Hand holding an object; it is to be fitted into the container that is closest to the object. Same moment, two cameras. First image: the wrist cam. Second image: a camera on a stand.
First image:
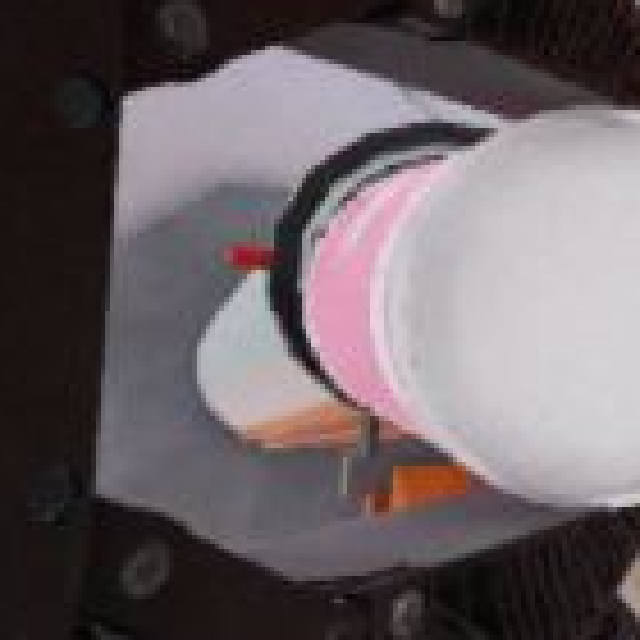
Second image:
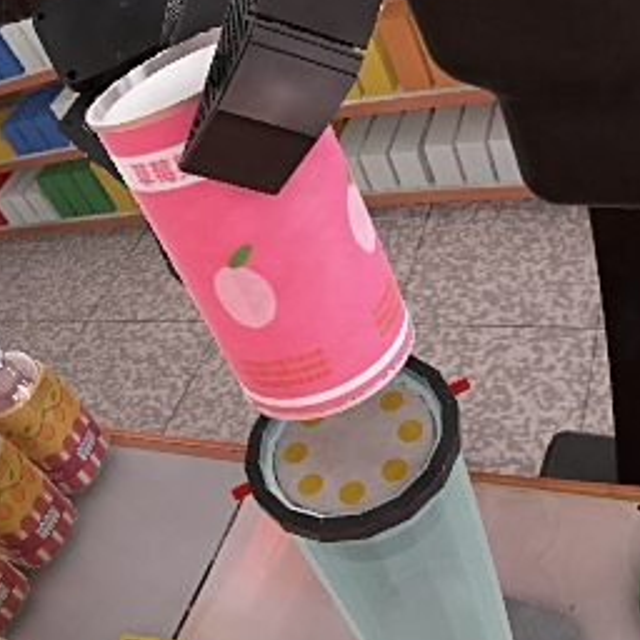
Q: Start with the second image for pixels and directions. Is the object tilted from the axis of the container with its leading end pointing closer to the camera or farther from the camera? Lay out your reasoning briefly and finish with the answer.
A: If it were straight, the object would be seen about 47° from end-on
It's seen about 55° from end-on
Its back end leans 55 - 47 = 8° farther from the camera, so its leading end points closer to the camera
Final answer: Closer
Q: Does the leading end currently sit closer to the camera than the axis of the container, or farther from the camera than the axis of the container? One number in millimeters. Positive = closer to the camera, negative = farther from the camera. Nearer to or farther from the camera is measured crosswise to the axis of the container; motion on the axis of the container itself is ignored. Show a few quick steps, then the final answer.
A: The second image: leading end at (326, 353), container at (348, 433)
The first image: leading end at (463, 297), container at (458, 273)
Let g be the gap along the axis, d the offset away from the second image's camera, and s the offset to the right in the second image
s ≈ 5.1 mm
In the second image it looks 26.7 mm out along the axis: 0.66 g + 0.75 d - 0.01 s = 26.7
In the first image it looks -2.1 mm out along the axis: 0.26 g - 0.57 d - 0.78 s = -2.1
Solving: g = 29.2 mm, d = 10.0 mm
Final answer: -10.0
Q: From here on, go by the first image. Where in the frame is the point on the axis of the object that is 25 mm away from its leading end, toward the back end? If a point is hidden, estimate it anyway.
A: (490, 299)
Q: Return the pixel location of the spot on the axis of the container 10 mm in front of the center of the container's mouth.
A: (468, 267)
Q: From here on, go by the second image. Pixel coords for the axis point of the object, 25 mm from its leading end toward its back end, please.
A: (298, 294)
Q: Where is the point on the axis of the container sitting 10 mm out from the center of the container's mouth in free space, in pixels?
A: (339, 416)
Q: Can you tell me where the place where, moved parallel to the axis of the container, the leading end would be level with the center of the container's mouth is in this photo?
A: (352, 407)
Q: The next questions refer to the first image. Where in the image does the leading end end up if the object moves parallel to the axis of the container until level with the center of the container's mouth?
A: (433, 312)
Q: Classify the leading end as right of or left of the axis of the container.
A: Left
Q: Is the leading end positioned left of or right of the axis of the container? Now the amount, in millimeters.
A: 4.7 mm left
